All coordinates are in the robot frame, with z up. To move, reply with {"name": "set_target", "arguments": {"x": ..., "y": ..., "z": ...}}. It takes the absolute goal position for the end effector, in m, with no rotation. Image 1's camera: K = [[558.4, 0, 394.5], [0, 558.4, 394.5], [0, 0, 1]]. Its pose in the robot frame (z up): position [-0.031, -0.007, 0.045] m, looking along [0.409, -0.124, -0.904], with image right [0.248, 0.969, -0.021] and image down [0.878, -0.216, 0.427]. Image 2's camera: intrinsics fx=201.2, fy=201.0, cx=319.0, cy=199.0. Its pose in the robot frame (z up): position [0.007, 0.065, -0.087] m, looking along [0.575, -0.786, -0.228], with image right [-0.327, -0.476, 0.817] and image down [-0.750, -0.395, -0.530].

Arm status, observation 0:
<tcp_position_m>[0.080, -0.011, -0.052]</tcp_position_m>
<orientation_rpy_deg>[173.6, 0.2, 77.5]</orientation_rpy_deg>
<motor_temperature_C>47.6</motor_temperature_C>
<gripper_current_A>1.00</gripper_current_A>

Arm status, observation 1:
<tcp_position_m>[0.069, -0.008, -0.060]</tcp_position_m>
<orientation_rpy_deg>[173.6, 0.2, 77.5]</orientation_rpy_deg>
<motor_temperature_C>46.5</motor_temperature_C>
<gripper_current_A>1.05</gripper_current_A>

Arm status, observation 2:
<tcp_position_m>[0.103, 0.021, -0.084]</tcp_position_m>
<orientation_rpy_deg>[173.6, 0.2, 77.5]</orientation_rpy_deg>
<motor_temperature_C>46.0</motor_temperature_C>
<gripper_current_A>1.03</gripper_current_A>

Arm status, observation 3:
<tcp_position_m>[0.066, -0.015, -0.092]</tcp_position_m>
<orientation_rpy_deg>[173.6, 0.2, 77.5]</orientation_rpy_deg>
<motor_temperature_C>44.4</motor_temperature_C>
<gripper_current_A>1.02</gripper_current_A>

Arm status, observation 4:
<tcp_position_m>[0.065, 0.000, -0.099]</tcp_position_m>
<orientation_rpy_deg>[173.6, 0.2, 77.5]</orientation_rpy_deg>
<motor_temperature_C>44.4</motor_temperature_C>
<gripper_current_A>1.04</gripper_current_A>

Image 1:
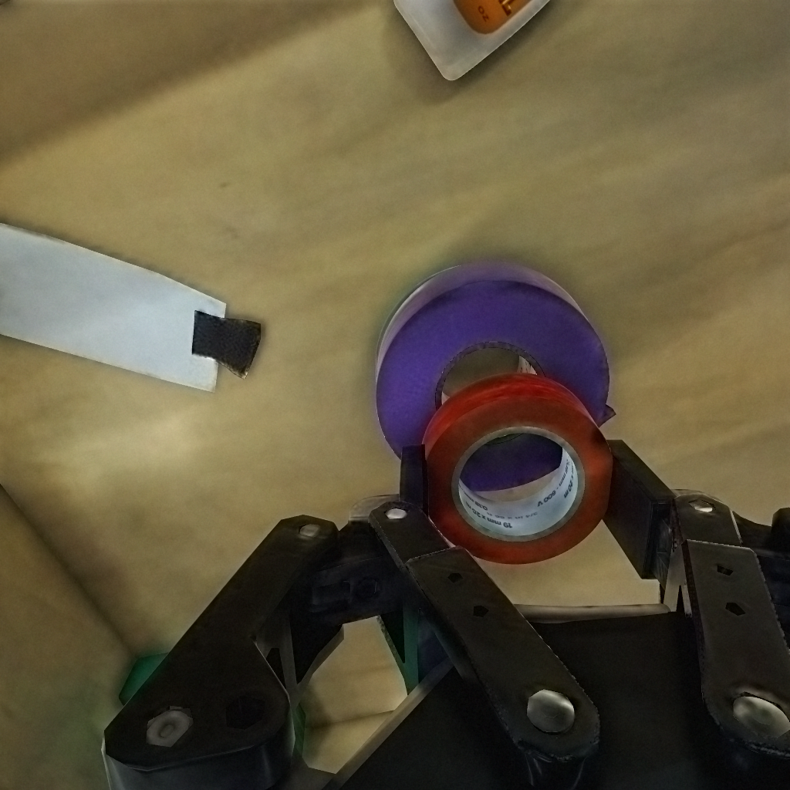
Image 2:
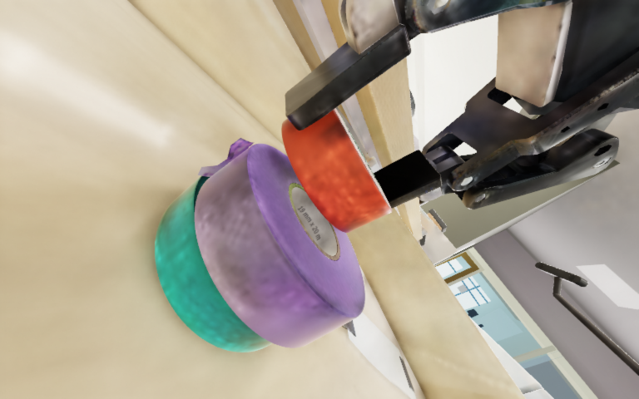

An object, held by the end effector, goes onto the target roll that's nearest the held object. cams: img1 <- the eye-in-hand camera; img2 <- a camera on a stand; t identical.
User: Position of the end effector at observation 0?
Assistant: [0.080, -0.011, -0.052]
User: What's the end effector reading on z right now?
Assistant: -0.099 m
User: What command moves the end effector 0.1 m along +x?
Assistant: {"name": "set_target", "arguments": {"x": 0.165, "y": 0.000, "z": -0.099}}
